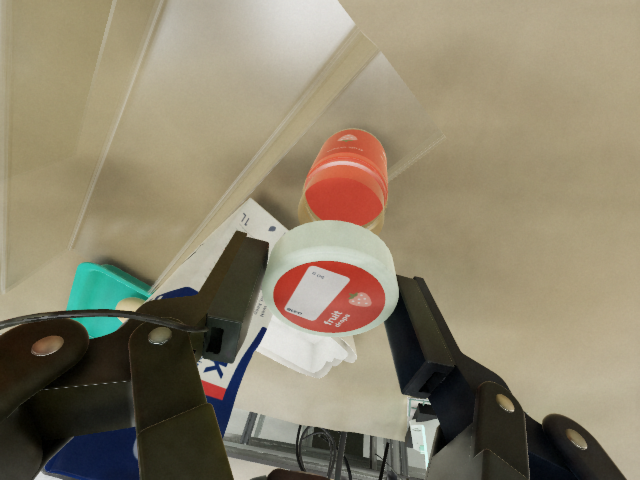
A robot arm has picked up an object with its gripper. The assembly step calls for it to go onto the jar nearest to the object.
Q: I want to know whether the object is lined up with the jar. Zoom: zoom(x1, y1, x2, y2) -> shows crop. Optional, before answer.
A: zoom(200, 130, 440, 370)
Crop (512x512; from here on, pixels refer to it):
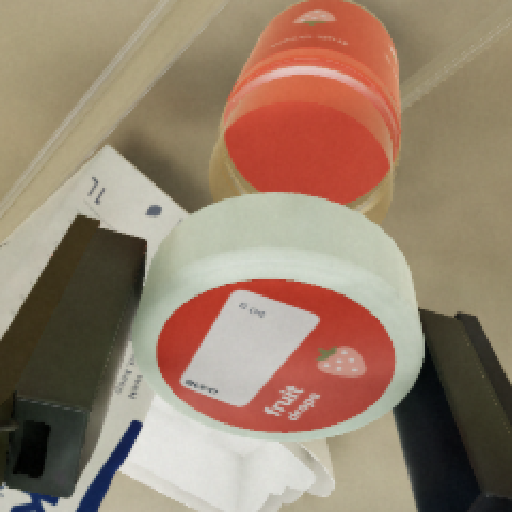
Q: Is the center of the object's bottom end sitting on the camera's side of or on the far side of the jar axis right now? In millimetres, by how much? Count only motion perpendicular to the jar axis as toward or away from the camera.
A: 4.4 mm to the far side
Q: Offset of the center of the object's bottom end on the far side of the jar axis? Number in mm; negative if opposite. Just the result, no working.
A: +4.4
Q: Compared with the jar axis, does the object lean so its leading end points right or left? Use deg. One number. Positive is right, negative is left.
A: -6.1
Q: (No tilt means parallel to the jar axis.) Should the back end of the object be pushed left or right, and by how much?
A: Left, 6.1°
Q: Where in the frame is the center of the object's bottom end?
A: (278, 298)
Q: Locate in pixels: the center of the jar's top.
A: (298, 188)
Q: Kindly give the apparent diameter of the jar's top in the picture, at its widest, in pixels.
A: 186
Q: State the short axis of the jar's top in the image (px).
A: 155
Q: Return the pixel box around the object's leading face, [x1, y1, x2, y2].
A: [148, 191, 412, 378]
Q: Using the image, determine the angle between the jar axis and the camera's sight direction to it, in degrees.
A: 33.8
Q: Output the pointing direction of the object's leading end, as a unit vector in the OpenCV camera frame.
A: [0.06, -0.63, 0.78]
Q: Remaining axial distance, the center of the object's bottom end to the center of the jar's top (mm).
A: 35.9 mm
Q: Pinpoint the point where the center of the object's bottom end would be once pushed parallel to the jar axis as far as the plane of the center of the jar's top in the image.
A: (297, 202)
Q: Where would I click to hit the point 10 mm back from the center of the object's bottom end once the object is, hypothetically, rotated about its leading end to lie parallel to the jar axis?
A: (271, 333)
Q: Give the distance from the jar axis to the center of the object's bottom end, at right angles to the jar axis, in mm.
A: 4.4
